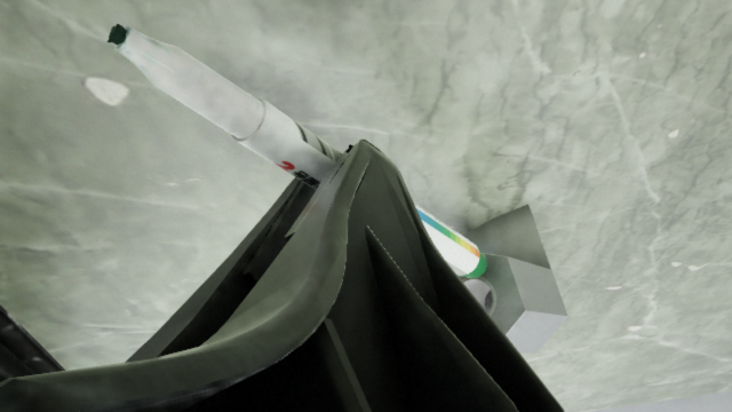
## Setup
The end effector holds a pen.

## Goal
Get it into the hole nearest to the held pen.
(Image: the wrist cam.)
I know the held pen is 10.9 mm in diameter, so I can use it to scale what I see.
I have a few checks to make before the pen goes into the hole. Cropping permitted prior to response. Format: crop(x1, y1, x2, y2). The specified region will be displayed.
crop(340, 170, 540, 370)
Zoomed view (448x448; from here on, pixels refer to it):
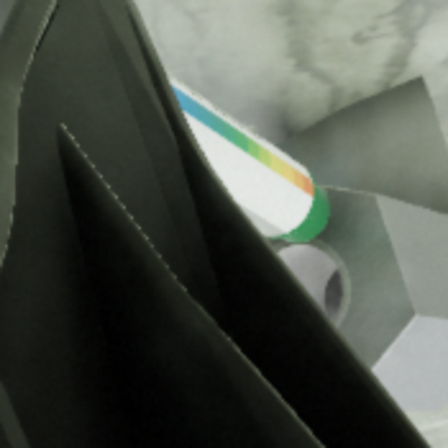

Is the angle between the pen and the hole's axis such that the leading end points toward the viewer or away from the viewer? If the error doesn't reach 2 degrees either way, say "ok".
Toward

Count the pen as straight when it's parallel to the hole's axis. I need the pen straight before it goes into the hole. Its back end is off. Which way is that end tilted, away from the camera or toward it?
Away from the camera.

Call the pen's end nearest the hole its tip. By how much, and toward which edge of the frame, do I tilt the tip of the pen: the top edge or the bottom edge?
10° toward the top edge

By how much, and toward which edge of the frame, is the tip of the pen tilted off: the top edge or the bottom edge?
10° toward the bottom edge

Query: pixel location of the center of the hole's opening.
[300, 290]

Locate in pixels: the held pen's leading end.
[302, 213]

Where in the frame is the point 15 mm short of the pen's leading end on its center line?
[251, 180]

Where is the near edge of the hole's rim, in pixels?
[342, 299]

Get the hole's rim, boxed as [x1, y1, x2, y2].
[259, 244, 342, 336]

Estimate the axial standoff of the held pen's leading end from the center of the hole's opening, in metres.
0.002

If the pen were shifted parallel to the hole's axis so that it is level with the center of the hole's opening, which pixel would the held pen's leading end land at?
[309, 215]

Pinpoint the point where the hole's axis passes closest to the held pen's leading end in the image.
[293, 289]
